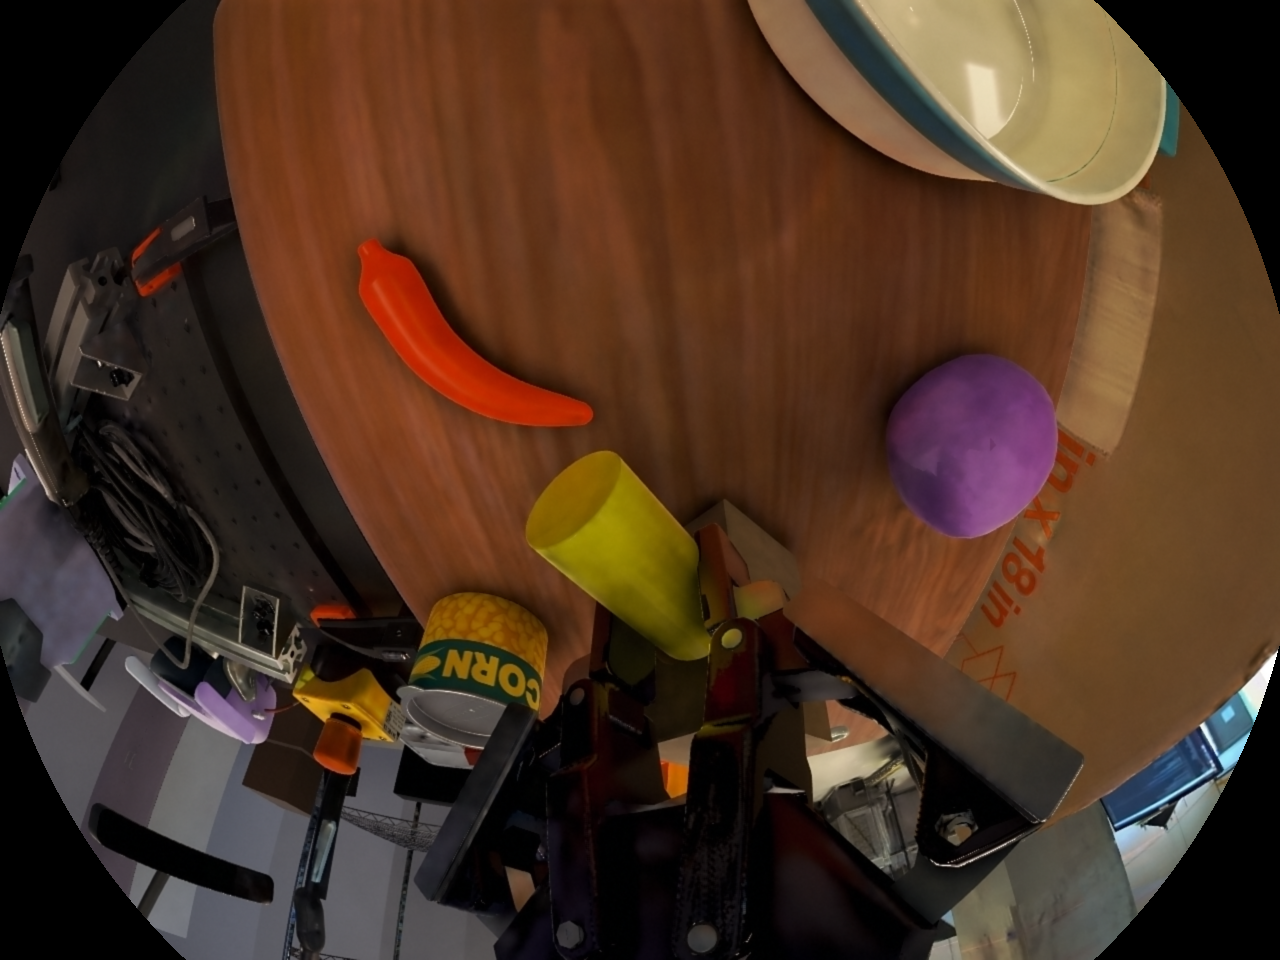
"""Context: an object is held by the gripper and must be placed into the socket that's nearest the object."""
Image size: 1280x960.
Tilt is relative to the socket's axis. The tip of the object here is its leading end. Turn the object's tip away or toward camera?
toward
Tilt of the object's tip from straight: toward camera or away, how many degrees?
Away, 8.8°
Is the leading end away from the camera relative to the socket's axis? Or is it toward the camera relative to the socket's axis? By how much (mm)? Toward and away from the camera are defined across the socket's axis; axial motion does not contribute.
Toward, 12.1 mm
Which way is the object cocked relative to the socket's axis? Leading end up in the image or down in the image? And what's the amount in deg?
Down, 8.2°
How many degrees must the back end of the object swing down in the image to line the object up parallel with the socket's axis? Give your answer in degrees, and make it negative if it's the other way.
+8.2
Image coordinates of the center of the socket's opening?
[683, 621]
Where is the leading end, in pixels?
[698, 617]
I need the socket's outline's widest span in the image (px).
91 px
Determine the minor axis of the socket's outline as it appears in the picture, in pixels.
57 px
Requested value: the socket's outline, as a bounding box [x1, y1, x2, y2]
[652, 580, 719, 664]
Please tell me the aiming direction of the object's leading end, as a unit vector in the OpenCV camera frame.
[0.58, 0.64, 0.50]
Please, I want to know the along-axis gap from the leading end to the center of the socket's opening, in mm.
5.4 mm
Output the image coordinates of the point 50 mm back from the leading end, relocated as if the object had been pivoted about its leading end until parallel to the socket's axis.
[566, 539]
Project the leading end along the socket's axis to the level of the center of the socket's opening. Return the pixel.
[709, 623]
